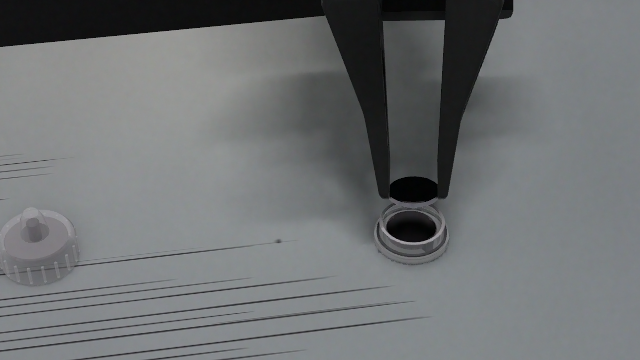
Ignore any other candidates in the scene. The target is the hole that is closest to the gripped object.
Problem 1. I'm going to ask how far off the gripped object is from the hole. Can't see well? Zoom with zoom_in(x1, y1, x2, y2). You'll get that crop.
zoom_in(360, 160, 460, 260)
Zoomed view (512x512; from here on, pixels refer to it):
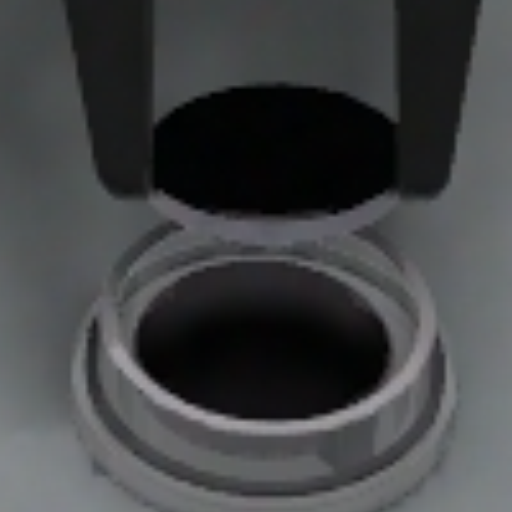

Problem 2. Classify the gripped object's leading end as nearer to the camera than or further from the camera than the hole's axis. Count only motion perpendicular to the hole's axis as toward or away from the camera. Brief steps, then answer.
Lower end at (274, 184), hole at (267, 314)
Gap along the axis ≈ 11.2 mm
Pushed straight in, it lands at (268, 292)
Its miss has a component of 22.2 px further from the camera
Scale that way ≈ 9.09 px/mm
Offset = 22.2 / 9.09 = 2.4 mm
Answer: further

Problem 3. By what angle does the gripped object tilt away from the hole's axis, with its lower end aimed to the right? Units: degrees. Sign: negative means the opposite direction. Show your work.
Lower end at (274, 184)
10 mm back along its center line: (273, 69)
If it were straight, that would be at (280, 85)
The difference has a component of 7.3 px to the left
At about 13.53 px/mm, that's 7.3 / 13.53 = 0.5 mm
Its upper end leans asin(0.5 / 10) = 3° that way, so its lower end points to the right
Answer: 3

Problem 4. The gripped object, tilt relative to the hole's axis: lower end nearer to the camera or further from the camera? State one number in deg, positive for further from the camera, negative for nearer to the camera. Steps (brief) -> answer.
If it were straight, the gripped object would be seen about 47° from end-on
It's seen about 59° from end-on
Its upper end leans 59 - 47 = 12° further from the camera, so its lower end points nearer to the camera
Answer: -12
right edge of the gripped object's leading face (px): (408, 186)
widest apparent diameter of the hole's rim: 295 px
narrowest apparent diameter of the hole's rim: 203 px
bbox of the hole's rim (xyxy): [120, 213, 415, 417]
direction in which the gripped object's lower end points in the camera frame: [0.04, 0.86, 0.50]
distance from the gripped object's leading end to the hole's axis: 2.4 mm
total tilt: 12°
